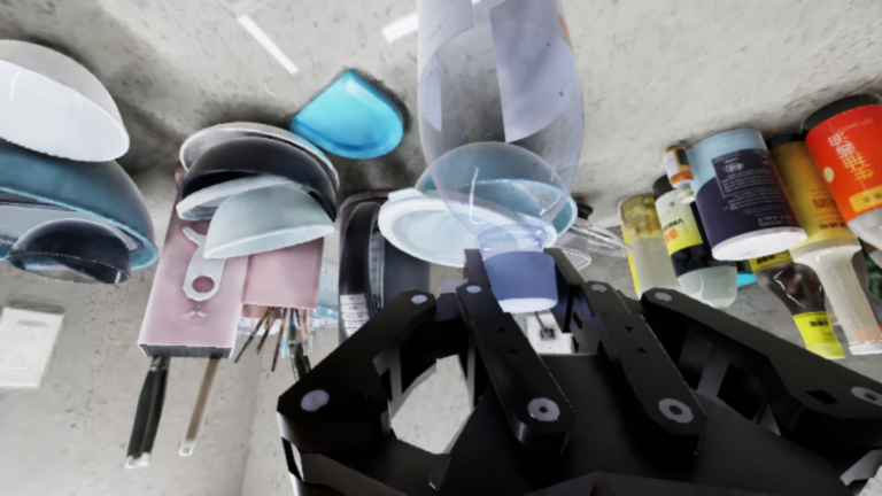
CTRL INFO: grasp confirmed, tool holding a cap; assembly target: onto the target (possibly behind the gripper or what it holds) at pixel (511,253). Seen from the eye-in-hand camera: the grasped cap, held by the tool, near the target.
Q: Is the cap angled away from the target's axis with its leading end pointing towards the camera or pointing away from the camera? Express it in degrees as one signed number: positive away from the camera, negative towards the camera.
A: -1
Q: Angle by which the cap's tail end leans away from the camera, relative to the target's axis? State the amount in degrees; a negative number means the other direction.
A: +1
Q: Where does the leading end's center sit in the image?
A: (516,262)
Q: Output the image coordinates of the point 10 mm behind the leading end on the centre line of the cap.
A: (518,285)
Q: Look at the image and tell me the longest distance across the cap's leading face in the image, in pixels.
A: 73
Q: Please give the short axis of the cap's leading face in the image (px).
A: 22
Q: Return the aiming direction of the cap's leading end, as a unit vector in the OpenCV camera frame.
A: [-0.01, -0.93, 0.35]
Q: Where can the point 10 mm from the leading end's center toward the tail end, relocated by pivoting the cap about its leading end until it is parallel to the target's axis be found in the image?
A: (519,285)
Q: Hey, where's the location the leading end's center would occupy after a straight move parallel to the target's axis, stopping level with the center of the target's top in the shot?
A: (516,255)
